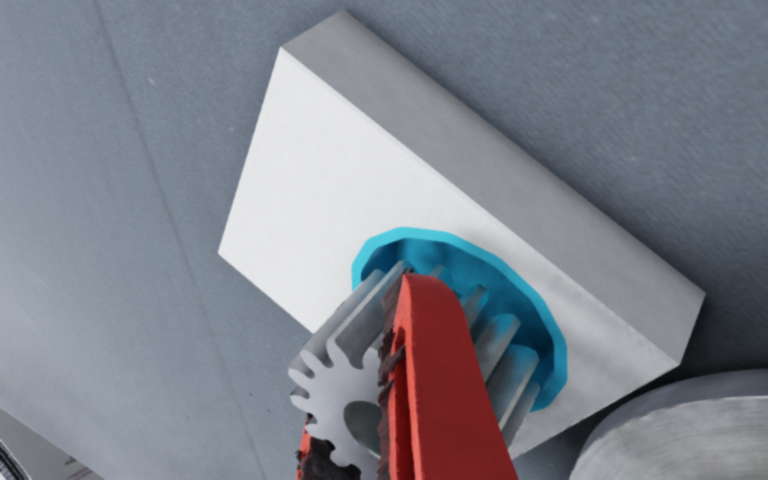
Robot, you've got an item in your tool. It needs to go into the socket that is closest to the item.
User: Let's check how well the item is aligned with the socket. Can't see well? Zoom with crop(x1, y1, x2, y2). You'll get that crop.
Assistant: crop(240, 140, 580, 480)
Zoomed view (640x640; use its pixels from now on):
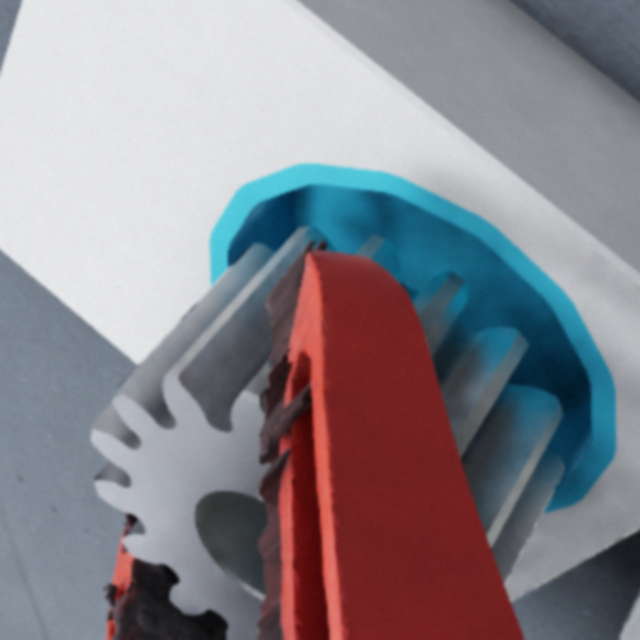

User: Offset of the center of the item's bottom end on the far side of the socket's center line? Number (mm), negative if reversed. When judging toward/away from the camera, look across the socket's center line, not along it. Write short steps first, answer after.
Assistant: Leading end at (382, 385), socket at (396, 353)
Gap along the axis ≈ 3.2 mm
Pushed straight in, it lands at (396, 366)
Its miss has a component of 10.5 px farther from the camera
Scale that way ≈ 5.42 px/mm
Offset = 10.5 / 5.42 = 1.9 mm
Final answer: 1.9

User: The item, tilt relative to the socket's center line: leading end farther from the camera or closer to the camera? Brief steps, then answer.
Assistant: If it were straight, the item would be seen about 54° from end-on
It's seen about 51° from end-on
Its back end leans 54 - 51 = 3° closer to the camera, so its leading end points farther from the camera
Final answer: Farther

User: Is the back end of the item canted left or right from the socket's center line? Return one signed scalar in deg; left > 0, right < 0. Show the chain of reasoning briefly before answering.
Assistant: Leading end at (382, 385)
10 mm back along its center line: (339, 445)
If it were straight, that would be at (337, 448)
The difference has a component of 0.2 px right
At about 9.68 px/mm, that's 0.2 / 9.68 = 0.0 mm
Its back end leans asin(0.0 / 10) = 0° that way
Final answer: 0

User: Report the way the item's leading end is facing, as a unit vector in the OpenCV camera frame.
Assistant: [0.51, -0.53, 0.68]

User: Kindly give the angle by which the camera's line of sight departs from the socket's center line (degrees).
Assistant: 53°

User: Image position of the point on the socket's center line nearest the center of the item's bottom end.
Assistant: (383, 372)

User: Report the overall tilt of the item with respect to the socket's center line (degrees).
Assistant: 3°
